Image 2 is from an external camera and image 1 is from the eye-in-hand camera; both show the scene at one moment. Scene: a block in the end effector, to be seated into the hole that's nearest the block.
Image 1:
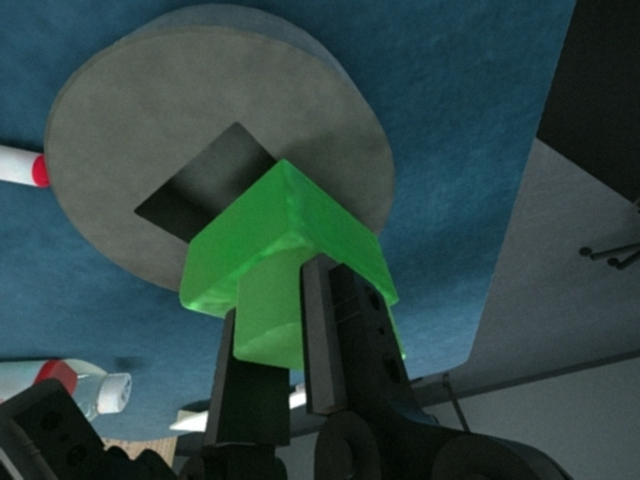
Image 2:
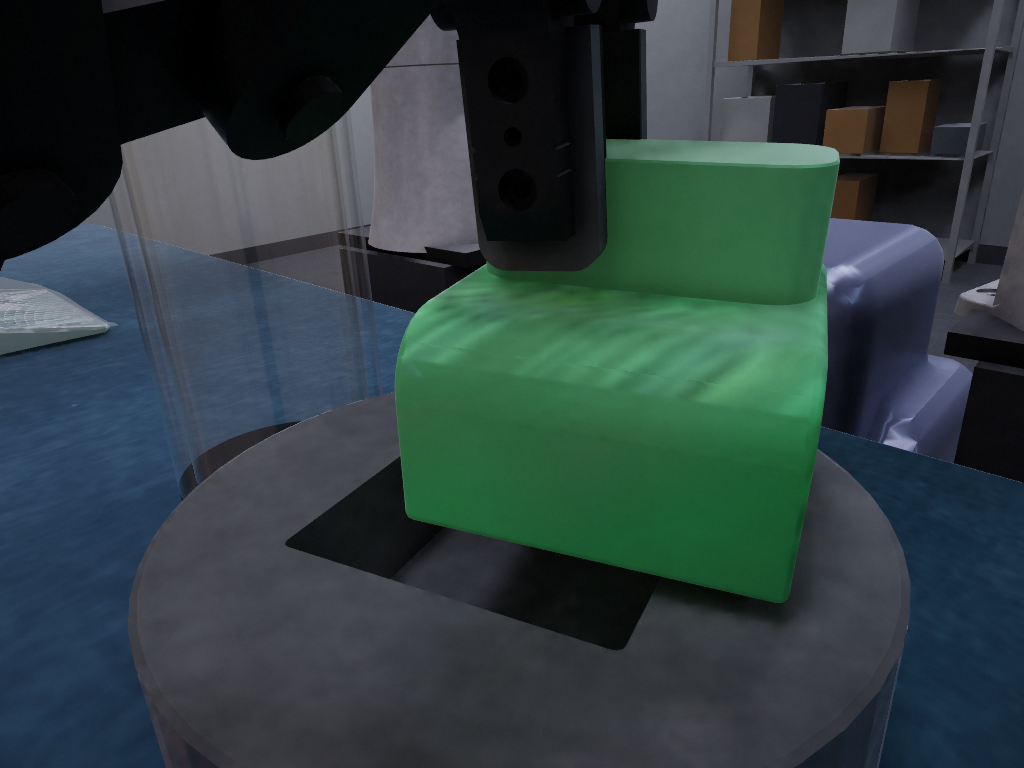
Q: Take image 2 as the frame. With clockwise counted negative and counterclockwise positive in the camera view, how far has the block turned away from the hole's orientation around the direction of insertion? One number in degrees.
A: +6°

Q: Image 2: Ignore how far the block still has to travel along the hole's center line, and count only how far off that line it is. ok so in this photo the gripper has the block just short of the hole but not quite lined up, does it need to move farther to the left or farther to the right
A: farther to the left

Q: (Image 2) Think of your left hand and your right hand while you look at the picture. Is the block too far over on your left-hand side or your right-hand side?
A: It's too far over on the right-hand side.

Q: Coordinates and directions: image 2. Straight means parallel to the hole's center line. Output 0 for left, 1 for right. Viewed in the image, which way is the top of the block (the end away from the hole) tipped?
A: 1

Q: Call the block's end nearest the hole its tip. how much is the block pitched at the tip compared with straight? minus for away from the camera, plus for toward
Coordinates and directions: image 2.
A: -3°

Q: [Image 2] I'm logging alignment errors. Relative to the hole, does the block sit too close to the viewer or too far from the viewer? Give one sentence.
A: It sits too far from the viewer.
